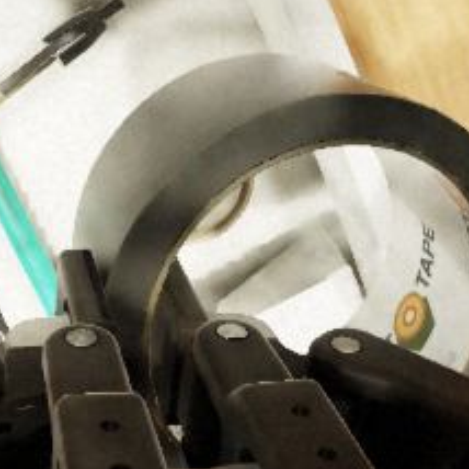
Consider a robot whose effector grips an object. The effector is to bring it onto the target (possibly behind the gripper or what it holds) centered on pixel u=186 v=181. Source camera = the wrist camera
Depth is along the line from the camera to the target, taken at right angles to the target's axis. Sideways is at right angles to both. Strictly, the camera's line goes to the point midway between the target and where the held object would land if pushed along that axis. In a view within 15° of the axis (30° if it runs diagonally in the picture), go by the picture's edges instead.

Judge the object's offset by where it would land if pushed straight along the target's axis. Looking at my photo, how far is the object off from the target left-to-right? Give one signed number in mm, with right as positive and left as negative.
+12.5 mm

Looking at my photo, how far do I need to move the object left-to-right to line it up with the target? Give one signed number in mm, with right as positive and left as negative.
-12.5 mm

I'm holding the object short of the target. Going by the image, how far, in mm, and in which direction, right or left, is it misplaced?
12.5 mm, right

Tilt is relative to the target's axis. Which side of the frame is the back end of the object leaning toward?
Right

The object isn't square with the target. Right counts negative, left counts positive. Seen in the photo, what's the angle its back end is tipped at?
-6°

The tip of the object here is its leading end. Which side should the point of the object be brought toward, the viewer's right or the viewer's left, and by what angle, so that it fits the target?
The viewer's right, 6°

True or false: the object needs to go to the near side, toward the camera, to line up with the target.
False

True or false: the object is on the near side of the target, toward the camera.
True

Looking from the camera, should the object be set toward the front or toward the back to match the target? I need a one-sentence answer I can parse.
It should be set toward the back.
